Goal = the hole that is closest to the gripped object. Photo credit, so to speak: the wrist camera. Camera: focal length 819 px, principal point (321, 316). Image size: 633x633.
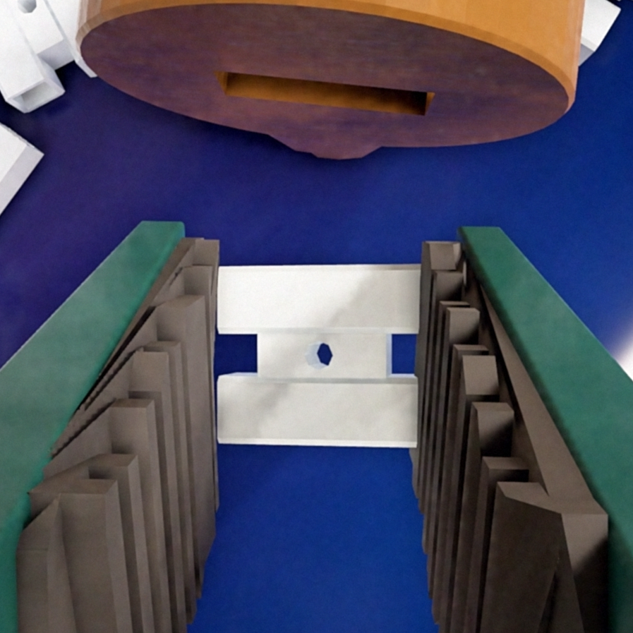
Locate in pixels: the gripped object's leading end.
(324, 268)

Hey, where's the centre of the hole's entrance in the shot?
(324, 94)

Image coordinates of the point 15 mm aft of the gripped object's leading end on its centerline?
(324, 416)

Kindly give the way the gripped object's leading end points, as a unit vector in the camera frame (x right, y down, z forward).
[0.00, -1.00, 0.02]

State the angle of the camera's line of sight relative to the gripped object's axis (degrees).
85.5 degrees

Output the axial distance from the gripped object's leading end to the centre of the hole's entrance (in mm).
17.4 mm

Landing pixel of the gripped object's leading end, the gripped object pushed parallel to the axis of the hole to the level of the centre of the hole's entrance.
(342, 95)

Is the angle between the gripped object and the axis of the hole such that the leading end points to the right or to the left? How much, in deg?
left, 6.1 degrees

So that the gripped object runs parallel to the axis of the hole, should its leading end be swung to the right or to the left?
right

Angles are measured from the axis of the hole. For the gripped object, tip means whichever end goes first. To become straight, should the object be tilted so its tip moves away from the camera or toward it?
It should be tilted so its tip moves toward the camera.

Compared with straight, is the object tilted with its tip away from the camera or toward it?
It's tilted with its tip away from the camera.

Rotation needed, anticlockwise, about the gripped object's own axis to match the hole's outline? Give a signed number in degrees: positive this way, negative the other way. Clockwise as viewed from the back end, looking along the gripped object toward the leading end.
-7.8

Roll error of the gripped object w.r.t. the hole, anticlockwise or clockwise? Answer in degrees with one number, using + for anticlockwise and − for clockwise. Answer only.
7.8

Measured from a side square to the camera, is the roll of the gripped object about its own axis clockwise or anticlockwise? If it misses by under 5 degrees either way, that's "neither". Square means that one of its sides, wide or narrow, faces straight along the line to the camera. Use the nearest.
anticlockwise
